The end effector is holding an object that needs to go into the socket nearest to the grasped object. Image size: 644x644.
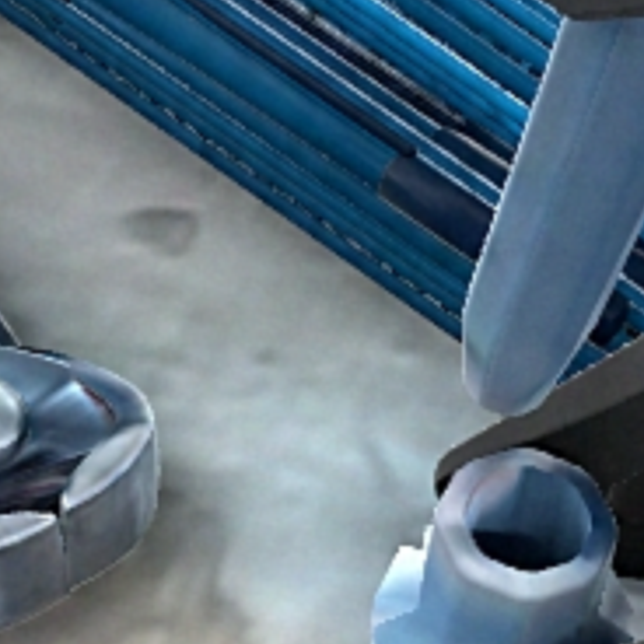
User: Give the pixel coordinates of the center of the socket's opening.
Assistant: [528, 518]
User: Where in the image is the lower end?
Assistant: [505, 379]
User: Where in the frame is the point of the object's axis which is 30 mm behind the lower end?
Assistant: [602, 146]
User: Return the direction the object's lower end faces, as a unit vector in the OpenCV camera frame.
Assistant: [-0.26, 0.44, 0.86]
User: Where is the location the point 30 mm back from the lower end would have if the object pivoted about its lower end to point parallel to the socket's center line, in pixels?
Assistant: [561, 102]
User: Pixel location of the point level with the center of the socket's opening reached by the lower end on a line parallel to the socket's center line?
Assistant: [487, 466]
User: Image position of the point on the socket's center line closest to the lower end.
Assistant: [548, 432]
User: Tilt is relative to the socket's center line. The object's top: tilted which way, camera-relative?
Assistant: Toward the camera.
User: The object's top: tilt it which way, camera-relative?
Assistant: Away from the camera.
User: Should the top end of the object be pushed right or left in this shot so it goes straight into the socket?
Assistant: Left.
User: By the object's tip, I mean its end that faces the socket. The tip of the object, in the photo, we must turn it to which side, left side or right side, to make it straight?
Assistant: right
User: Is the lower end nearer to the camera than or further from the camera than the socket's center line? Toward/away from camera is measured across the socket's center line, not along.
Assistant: further
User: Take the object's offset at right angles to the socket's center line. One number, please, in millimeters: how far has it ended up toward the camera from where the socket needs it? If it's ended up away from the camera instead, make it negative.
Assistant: -4.3 mm
